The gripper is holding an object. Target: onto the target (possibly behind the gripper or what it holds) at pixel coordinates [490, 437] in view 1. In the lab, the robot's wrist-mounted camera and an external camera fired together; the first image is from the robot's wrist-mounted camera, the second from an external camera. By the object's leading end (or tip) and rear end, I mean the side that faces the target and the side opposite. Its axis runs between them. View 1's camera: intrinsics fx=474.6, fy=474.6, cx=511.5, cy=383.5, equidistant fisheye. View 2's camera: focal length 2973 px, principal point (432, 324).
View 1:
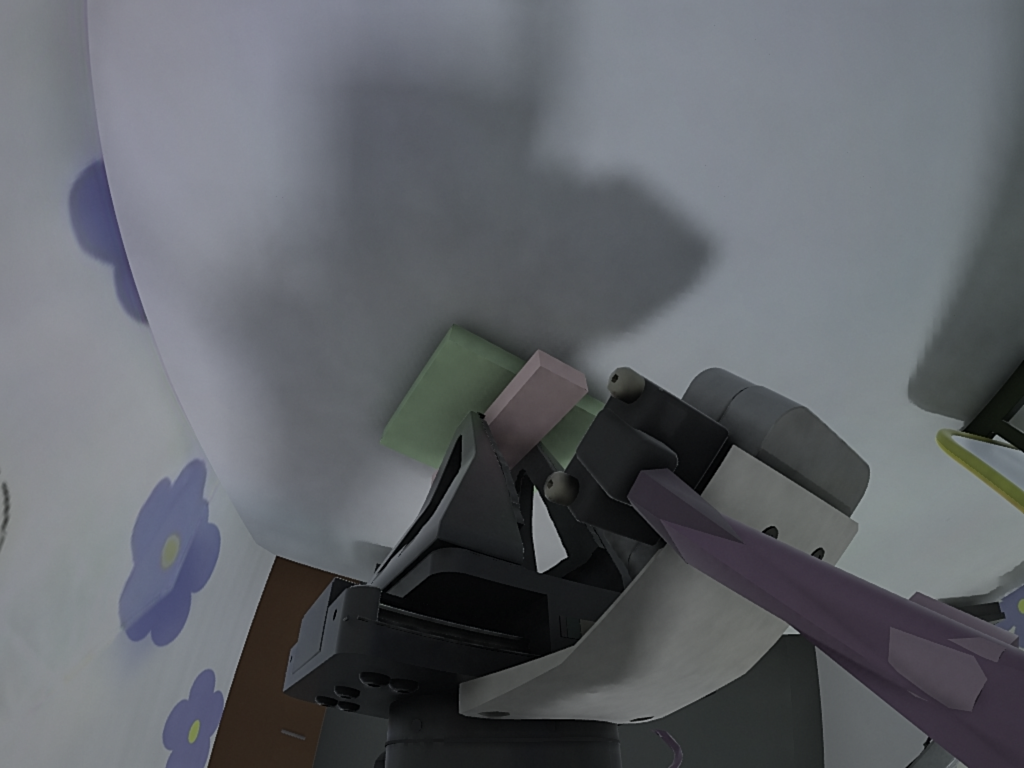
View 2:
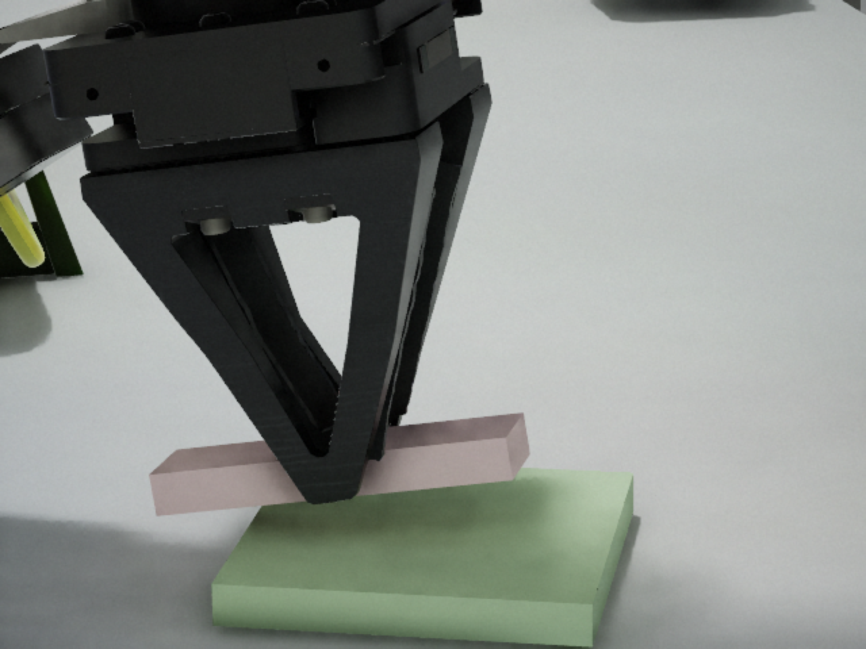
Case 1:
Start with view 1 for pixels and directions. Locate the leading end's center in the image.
(500, 430)
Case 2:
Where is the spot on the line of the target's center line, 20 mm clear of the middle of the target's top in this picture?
(483, 477)
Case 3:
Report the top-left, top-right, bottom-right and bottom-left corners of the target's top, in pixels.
(447, 338), (622, 428), (519, 504), (378, 443)
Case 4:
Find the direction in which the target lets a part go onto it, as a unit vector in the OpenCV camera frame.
[0.12, -0.71, 0.70]
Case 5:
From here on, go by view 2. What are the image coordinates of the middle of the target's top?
(432, 525)
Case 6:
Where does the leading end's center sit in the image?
(343, 485)
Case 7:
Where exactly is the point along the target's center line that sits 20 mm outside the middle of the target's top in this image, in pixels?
(431, 434)
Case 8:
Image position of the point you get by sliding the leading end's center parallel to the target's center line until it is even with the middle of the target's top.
(344, 528)
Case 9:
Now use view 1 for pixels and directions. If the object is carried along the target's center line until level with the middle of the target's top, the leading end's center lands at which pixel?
(503, 411)
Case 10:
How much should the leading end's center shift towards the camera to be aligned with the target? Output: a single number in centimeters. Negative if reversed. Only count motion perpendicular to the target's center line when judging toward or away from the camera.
-1.80
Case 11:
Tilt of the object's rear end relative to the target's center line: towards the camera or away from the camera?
towards
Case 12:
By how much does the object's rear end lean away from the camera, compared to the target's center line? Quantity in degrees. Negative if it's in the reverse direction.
-7
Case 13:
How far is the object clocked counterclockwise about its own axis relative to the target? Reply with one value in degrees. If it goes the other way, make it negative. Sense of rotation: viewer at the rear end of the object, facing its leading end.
-2
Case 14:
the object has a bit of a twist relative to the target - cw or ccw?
cw
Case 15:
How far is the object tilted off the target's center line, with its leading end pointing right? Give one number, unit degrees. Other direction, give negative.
-7
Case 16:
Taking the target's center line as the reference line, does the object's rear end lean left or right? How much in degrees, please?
right, 7°
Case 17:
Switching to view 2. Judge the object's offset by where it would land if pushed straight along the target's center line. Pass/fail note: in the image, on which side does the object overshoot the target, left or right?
Left
